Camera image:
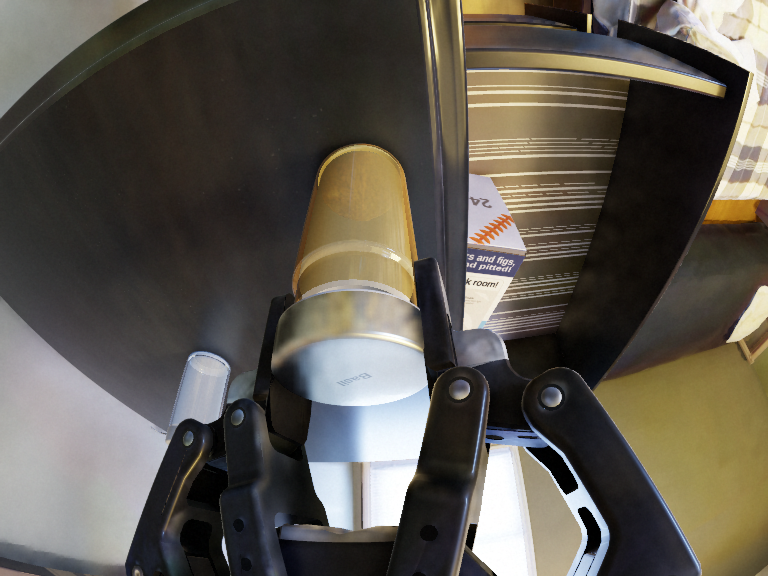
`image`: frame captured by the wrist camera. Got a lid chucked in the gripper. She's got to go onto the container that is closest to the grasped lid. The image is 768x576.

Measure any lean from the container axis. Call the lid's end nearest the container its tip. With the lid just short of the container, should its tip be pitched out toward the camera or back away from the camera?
Back away from the camera
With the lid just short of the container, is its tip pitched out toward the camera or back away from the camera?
Out toward the camera
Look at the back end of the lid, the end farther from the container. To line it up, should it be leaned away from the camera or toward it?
Toward it
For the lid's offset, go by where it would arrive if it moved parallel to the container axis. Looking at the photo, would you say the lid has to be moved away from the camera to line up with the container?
Yes
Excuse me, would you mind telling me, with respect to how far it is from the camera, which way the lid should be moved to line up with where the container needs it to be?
Farther from the camera
